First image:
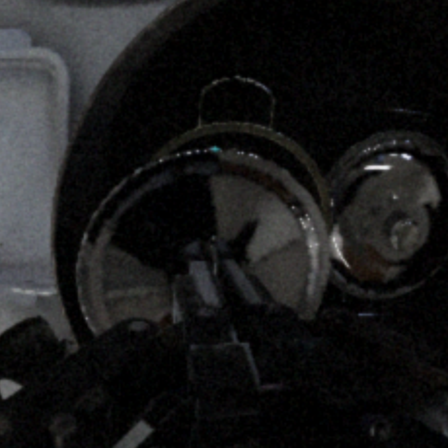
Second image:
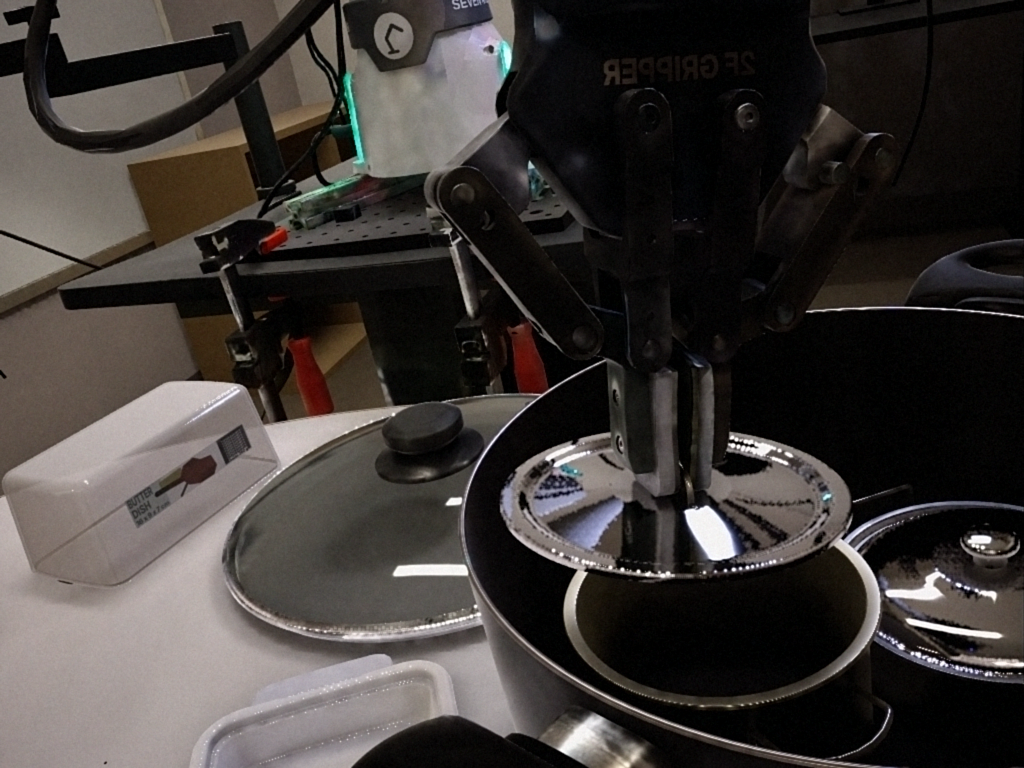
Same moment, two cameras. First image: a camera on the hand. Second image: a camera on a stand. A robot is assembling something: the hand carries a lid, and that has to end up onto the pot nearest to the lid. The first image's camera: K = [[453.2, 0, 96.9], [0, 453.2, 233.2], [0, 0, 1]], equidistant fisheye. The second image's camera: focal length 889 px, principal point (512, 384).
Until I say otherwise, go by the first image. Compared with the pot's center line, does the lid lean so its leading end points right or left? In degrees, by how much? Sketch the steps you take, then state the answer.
Leading end at (207, 277)
10 mm back along its center line: (212, 289)
If it were straight, that would be at (208, 291)
The difference has a component of 4.2 px right
At about 2.73 px/mm, that's 4.2 / 2.73 = 1.5 mm
Its rear end leans asin(1.5 / 10) = 9° that way, so its leading end points left
So: Left, 9°
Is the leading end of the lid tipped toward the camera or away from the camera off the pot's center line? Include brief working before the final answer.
If it were straight, the lid would be seen about 29° from end-on
It's seen about 28° from end-on
Its rear end leans 29 - 28 = 1° toward the camera, so its leading end points away from the camera
So: Away
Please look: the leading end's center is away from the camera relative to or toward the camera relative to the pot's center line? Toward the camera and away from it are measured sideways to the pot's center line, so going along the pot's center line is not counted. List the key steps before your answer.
The first image: leading end at (207, 277), pot at (230, 227)
The second image: leading end at (670, 497), pot at (714, 592)
Let g be the gap along the axis, d the offset away from the first image's camera, and s the offset to the right in the first image
s ≈ -12.0 mm
In the first image it looks 17.0 mm out along the axis: 0.39 g + 0.92 d + 0.07 s = 17.0
In the second image it looks 27.9 mm out along the axis: 0.79 g - 0.51 d + 0.33 s = 27.9
Solving: g = 41.5 mm, d = 1.8 mm
So: Away
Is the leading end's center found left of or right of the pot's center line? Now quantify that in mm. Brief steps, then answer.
Leading end at (207, 277), pot at (230, 227)
Gap along the axis ≈ 41.3 mm
Pushed straight on, it lands at (205, 234)
Its miss has a component of 25.7 px left
Scale that way ≈ 2.14 px/mm
Offset = 25.7 / 2.14 = 12.0 mm
So: Left, 12.0 mm
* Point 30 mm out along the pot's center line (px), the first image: (236, 256)
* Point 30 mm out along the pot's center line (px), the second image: (704, 512)
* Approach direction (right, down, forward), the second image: [0.19, 0.90, 0.39]
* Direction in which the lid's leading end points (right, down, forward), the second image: [0.07, 0.95, 0.30]
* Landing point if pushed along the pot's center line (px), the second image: (686, 610)
